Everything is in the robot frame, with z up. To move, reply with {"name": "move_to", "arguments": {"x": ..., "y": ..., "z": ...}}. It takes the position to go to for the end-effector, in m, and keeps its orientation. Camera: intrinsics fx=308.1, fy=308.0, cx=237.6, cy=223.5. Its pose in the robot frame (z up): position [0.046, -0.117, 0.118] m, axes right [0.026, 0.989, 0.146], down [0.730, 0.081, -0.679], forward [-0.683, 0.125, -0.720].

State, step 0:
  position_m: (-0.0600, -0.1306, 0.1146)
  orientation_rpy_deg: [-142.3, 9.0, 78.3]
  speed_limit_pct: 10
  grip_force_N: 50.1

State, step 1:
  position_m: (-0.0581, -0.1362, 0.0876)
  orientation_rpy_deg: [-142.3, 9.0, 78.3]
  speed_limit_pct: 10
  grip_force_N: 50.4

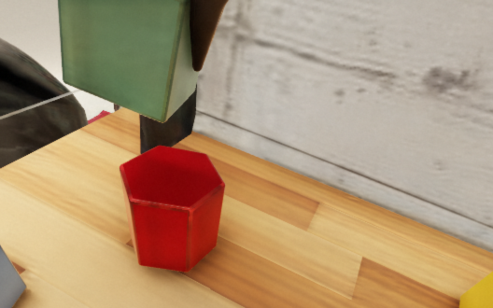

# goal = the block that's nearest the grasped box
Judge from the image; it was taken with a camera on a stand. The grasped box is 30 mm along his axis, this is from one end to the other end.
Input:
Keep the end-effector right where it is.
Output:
{"name": "move_to", "arguments": {"x": -0.0581, "y": -0.1362, "z": 0.0876}}
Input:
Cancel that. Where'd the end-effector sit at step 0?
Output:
(-0.0600, -0.1306, 0.1146)
